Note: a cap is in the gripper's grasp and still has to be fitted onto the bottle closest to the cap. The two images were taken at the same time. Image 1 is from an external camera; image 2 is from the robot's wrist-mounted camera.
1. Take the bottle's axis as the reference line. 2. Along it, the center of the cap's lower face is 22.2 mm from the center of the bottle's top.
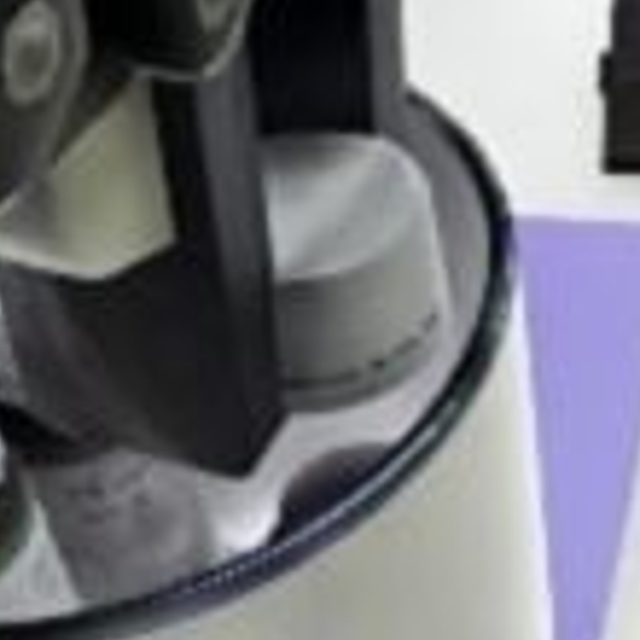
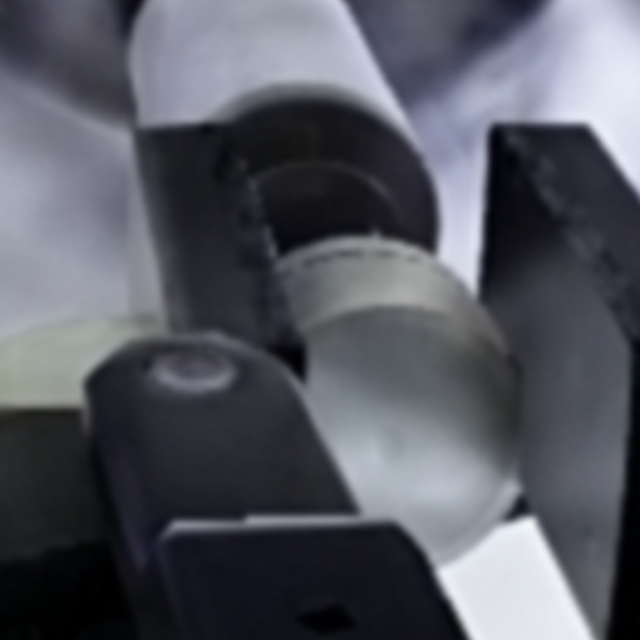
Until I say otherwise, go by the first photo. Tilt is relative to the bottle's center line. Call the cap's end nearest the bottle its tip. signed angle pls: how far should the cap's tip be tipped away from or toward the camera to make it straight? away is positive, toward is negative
+2.7°
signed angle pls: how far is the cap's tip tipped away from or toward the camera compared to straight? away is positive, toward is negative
-2.7°
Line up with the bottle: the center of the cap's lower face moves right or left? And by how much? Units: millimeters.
0.4 mm right
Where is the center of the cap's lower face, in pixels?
(321, 330)
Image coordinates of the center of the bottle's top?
(362, 503)
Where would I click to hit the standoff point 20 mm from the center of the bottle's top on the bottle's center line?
(329, 348)
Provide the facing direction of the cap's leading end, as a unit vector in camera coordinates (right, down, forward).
[0.18, 0.82, 0.54]
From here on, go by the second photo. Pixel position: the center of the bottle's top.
(316, 270)
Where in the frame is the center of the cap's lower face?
(350, 374)
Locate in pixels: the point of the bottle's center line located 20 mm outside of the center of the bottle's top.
(349, 366)
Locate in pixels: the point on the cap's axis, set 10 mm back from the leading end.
(375, 428)
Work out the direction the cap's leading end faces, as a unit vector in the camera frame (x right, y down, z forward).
[-0.06, -0.32, 0.95]
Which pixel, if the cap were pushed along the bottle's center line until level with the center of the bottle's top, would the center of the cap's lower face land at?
(313, 267)
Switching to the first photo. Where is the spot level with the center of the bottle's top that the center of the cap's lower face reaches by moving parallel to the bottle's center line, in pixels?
(358, 505)
